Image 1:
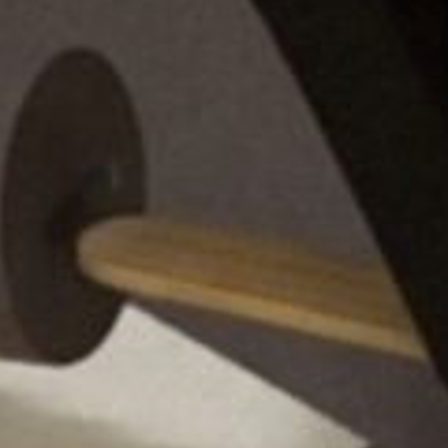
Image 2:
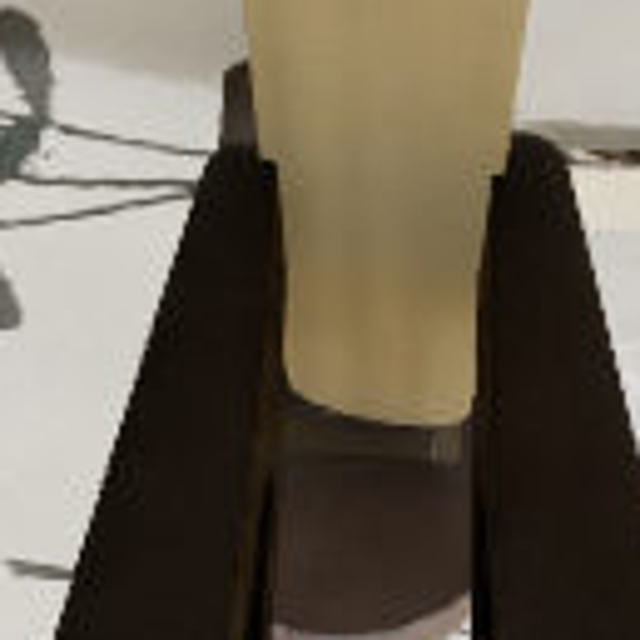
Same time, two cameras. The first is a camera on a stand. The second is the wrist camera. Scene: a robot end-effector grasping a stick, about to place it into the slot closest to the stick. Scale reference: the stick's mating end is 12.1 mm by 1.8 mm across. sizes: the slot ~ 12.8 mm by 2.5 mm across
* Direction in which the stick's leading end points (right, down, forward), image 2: [-0.05, 0.43, 0.90]
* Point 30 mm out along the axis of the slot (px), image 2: (333, 358)
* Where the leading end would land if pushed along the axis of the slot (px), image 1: (69, 238)

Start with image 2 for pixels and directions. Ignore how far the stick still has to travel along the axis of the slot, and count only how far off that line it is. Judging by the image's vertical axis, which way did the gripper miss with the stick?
Up

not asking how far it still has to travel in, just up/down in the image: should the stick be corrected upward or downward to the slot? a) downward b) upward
a
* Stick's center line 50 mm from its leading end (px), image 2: (381, 124)
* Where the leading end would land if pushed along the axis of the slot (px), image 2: (380, 412)
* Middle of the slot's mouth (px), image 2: (342, 435)
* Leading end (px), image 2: (380, 409)

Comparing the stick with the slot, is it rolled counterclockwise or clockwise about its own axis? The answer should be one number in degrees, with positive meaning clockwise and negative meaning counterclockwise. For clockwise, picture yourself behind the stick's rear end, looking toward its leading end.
8

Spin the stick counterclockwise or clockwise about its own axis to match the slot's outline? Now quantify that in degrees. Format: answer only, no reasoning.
Counterclockwise, 8 degrees
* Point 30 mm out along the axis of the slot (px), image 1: (420, 241)
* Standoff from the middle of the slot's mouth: 1.5 mm
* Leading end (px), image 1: (85, 239)

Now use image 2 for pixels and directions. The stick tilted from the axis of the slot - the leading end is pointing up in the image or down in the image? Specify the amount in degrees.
Down, 7 degrees

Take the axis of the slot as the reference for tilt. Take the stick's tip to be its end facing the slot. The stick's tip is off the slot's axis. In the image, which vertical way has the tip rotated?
Down
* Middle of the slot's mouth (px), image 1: (78, 207)

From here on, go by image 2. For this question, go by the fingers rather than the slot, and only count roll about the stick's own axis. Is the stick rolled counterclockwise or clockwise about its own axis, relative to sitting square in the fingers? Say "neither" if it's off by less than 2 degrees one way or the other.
Clockwise
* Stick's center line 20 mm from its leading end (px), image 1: (312, 288)

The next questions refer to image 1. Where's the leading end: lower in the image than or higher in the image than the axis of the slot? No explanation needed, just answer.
Lower

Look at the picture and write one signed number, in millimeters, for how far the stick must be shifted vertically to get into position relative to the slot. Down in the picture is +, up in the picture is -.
-2.6 mm

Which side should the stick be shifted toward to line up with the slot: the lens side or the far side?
the far side

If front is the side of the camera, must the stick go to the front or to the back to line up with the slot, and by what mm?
To the back, 1.3 mm.

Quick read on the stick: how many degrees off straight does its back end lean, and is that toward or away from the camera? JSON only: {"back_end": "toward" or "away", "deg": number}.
{"back_end": "away", "deg": 3}

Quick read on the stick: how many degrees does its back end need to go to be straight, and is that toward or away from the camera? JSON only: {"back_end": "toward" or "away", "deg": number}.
{"back_end": "toward", "deg": 3}
